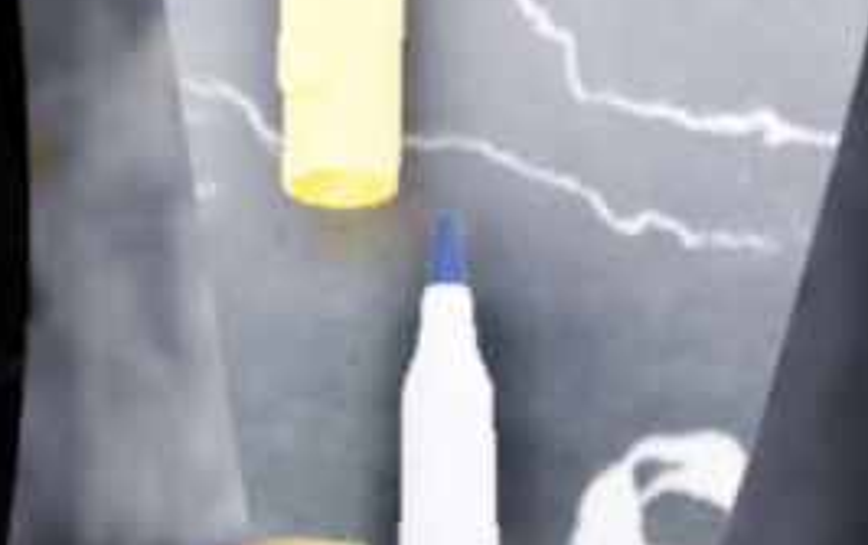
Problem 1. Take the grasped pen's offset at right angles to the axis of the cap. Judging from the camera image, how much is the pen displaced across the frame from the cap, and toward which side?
10.0 mm toward the right
